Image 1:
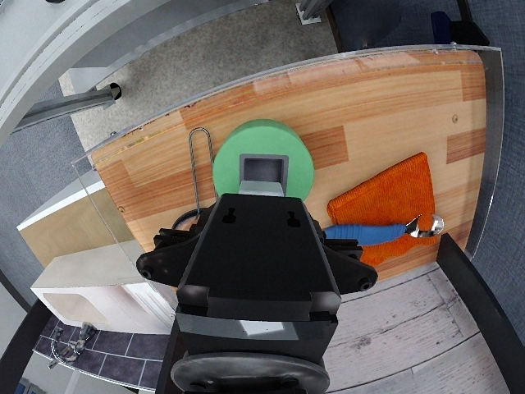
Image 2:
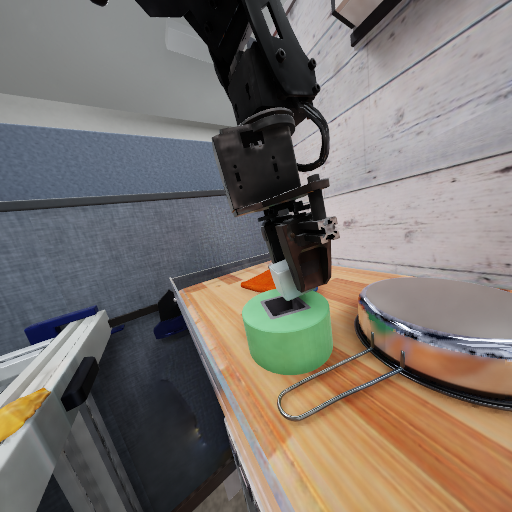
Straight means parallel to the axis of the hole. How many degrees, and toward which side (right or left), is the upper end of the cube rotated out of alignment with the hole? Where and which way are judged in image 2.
9° to the left
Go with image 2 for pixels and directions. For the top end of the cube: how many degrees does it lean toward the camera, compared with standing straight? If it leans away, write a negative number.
+4°
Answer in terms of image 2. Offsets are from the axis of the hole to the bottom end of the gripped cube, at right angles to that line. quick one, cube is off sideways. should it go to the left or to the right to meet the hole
to the left
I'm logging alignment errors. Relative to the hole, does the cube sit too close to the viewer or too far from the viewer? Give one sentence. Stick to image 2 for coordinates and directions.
It sits too far from the viewer.
